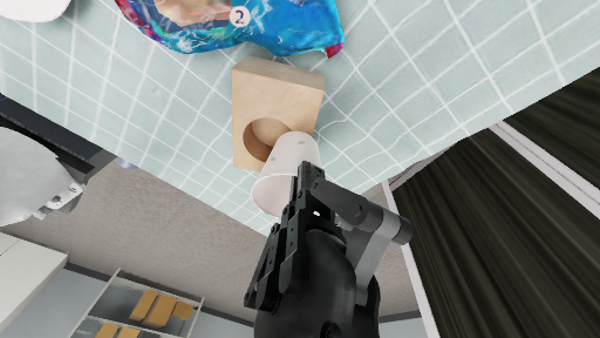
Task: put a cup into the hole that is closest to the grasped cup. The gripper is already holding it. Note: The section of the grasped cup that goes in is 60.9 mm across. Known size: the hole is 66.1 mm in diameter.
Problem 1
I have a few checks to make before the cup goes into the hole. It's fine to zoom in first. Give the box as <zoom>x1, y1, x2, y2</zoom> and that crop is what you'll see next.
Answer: <zoom>230, 60, 390, 220</zoom>
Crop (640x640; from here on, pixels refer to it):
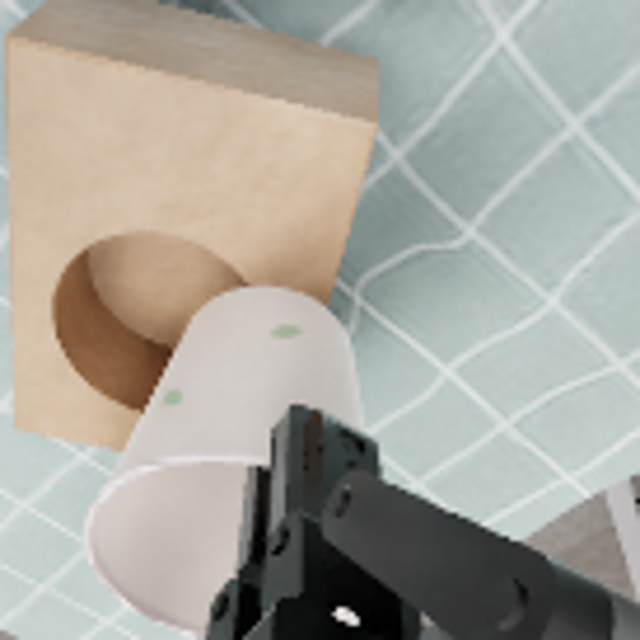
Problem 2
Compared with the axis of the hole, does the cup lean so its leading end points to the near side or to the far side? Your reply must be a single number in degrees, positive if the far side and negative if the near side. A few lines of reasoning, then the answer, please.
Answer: Leading end at (268, 353)
50 mm back along its center line: (249, 476)
If it were straight, that would be at (248, 465)
The difference has a component of 10.7 px to the far side
At about 2.84 px/mm, that's 10.7 / 2.84 = 3.8 mm
Its rear end leans asin(3.8 / 50) = 4° that way, so its leading end points to the near side
=> -4
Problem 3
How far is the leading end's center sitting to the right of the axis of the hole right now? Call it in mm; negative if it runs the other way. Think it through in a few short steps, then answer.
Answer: Leading end at (268, 353), hole at (159, 332)
Gap along the axis ≈ 1.8 mm
Pushed straight in, it lands at (269, 350)
Its miss has a component of 110.1 px right
Scale that way ≈ 3.3 px/mm
Offset = 110.1 / 3.3 = 33.4 mm
=> +33.4
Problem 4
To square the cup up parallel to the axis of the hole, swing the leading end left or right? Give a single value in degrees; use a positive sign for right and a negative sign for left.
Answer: +1
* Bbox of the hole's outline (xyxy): [52, 231, 267, 417]
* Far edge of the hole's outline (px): (142, 412)
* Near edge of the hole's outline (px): (180, 237)
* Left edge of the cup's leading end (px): (186, 331)
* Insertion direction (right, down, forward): [0.09, -0.65, 0.76]
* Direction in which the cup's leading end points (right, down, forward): [0.09, -0.71, 0.70]
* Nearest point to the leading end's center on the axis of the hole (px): (158, 335)
